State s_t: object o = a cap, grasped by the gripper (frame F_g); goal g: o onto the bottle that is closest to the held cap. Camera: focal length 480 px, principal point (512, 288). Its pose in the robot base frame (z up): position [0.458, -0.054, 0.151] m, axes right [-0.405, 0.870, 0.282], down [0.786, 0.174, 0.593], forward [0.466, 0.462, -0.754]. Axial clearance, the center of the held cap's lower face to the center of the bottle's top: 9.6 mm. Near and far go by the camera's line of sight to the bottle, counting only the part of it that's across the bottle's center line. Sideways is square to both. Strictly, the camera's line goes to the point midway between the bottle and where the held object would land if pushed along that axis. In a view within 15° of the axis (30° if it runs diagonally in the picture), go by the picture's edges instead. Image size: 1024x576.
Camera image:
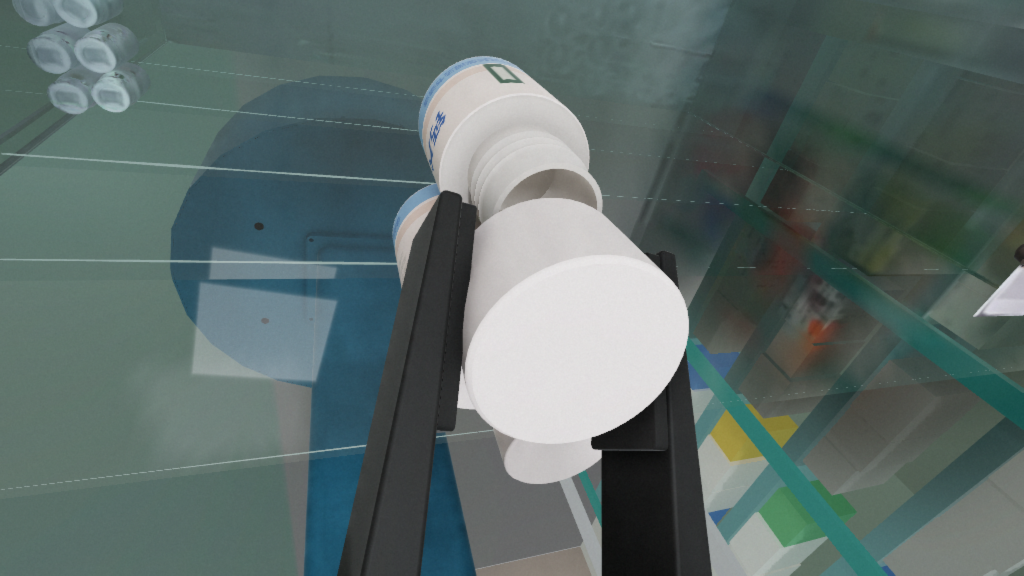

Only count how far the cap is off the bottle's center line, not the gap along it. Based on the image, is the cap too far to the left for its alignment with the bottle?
Yes
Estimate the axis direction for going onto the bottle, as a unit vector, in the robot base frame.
[0.00, 0.00, -1.00]
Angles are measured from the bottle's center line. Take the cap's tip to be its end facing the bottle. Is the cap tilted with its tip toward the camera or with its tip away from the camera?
It's tilted 7.8° with its tip away from the camera.
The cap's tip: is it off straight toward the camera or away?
Away, by 7.8°.
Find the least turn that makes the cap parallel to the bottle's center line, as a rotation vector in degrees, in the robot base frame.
[-6, 5, 0]
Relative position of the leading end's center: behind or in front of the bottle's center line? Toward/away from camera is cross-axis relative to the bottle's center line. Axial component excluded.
Behind
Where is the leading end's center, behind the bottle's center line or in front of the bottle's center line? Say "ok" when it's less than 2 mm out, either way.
Behind
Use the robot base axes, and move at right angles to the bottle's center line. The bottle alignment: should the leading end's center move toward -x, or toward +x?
-x
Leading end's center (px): (540, 286)
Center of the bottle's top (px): (548, 218)
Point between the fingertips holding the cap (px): (543, 248)
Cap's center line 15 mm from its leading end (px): (561, 325)
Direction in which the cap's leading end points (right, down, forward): [-0.23, -0.50, 0.84]
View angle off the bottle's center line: 36.1 deg
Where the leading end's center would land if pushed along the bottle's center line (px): (526, 261)
